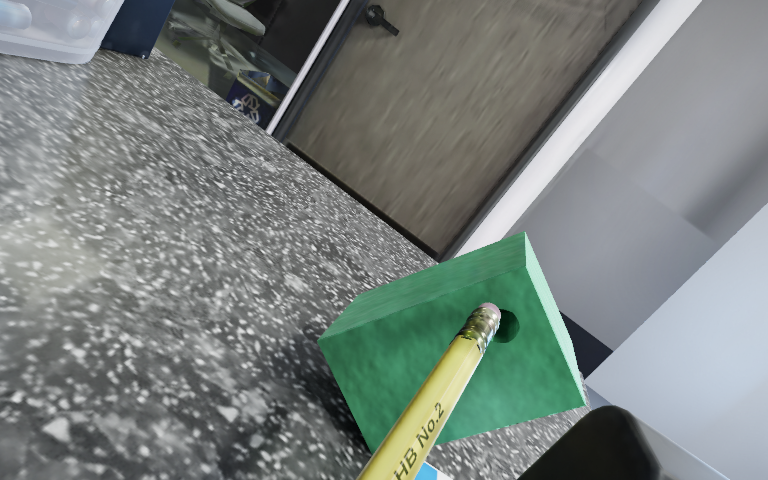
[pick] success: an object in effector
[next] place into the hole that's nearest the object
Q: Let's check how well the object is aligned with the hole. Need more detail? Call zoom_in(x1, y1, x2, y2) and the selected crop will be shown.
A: zoom_in(420, 260, 580, 420)
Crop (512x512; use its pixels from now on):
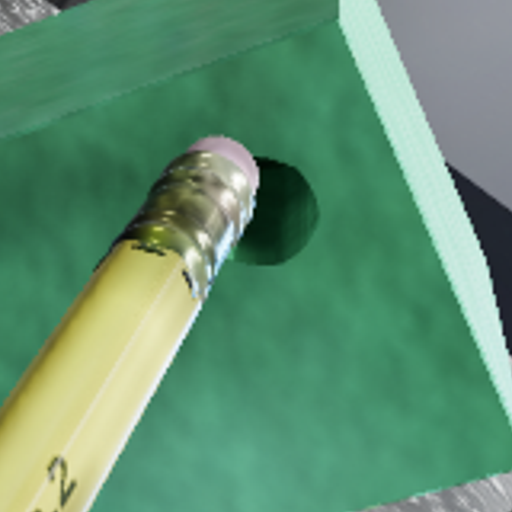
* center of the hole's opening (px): (257, 211)
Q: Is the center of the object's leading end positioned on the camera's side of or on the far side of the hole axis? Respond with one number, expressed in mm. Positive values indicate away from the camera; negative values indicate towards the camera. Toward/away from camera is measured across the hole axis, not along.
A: -4.9
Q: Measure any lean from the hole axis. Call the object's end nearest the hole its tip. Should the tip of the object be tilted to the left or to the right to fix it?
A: The tip should be tilted to the left.
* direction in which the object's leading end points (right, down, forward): [0.44, -0.30, 0.85]
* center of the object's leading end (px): (222, 168)
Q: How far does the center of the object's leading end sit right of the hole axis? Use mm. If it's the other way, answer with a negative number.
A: -3.1
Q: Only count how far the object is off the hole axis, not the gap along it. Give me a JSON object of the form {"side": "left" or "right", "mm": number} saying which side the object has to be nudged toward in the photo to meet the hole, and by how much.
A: {"side": "right", "mm": 3.1}
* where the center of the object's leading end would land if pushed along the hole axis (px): (225, 150)
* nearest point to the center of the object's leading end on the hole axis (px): (255, 232)
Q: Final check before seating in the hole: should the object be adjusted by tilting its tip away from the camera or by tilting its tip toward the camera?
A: It should be adjusted by tilting its tip 6° away from the camera.
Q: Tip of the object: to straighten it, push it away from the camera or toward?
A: Away
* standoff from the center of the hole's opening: 4.3 mm
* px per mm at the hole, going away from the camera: 11.3
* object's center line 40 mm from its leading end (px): (44, 451)
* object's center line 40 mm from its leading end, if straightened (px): (183, 420)
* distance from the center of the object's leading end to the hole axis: 5.9 mm
